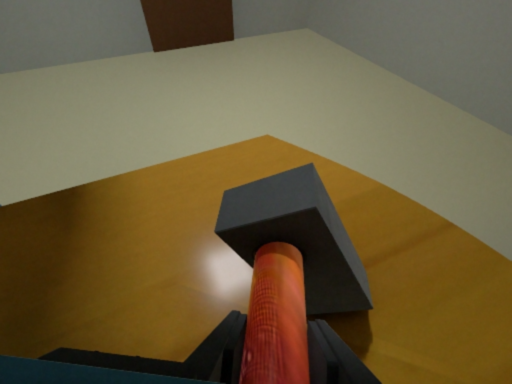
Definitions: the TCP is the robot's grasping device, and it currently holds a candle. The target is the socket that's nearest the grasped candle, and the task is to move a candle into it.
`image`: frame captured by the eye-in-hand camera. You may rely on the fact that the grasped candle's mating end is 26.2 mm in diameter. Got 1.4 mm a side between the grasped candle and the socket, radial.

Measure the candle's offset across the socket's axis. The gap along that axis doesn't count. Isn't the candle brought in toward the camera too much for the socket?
Yes
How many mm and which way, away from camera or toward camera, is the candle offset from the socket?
4 mm toward the camera.
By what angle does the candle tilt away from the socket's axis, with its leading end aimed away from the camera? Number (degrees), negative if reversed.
12.6
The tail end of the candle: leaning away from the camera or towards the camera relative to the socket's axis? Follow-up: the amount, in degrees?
towards, 12.6°
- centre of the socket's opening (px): (278, 256)
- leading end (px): (278, 258)
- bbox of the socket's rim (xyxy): [253, 243, 304, 268]
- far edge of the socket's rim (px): (278, 268)
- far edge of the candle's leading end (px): (278, 273)
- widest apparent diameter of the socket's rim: 51 px
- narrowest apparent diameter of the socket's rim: 26 px
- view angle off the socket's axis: 60.6°
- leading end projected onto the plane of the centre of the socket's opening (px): (278, 252)
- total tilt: 12.7°
